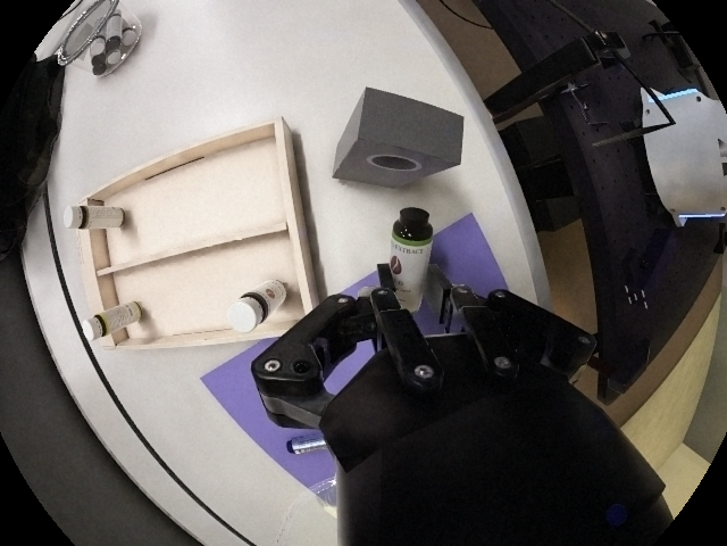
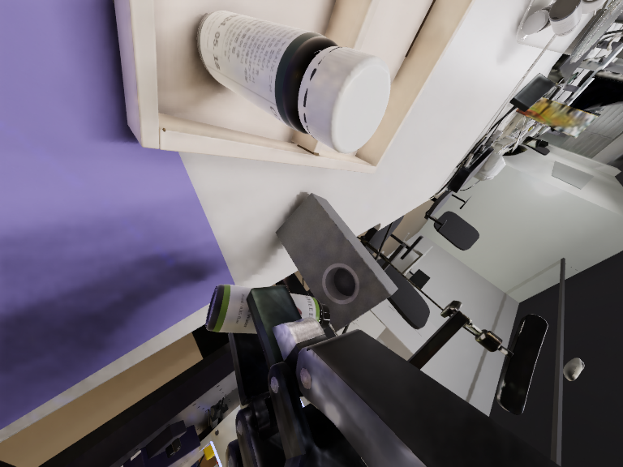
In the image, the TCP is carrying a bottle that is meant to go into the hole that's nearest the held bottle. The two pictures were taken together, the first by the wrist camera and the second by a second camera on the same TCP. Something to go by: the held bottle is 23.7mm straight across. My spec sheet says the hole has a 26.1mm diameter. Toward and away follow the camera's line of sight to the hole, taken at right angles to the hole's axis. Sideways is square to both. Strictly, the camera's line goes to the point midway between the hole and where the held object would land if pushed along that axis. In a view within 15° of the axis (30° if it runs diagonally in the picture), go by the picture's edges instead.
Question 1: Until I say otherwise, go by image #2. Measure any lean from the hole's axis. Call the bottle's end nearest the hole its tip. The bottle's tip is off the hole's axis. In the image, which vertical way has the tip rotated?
Down
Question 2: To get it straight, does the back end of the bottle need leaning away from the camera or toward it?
Toward the camera
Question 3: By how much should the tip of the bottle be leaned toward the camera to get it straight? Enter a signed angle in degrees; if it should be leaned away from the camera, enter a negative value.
-19°
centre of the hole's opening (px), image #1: [394, 163]
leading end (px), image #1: [414, 213]
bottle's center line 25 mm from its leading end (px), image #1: [410, 252]
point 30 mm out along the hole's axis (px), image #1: [387, 213]
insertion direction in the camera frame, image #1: [0.14, -0.98, -0.14]
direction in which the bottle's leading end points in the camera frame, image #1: [0.00, -0.78, -0.62]
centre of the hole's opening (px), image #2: [339, 283]
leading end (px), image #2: [323, 316]
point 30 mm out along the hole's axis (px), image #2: [321, 289]
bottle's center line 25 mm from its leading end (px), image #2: [289, 313]
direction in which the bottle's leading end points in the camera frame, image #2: [0.85, 0.27, 0.46]
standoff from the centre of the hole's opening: 29 mm
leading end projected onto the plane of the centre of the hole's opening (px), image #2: [340, 306]
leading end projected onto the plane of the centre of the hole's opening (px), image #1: [421, 162]
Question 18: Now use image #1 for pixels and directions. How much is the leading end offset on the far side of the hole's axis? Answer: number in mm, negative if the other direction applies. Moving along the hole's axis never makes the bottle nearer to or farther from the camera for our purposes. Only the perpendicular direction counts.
-10
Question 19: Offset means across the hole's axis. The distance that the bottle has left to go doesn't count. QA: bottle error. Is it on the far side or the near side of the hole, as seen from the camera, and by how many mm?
Near side, 10 mm
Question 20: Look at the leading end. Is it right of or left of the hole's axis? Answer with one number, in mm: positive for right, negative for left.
15
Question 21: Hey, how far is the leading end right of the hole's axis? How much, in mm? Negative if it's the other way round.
15
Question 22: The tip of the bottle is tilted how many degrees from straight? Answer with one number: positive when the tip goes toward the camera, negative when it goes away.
+31°
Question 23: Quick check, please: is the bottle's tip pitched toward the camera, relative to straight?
Yes
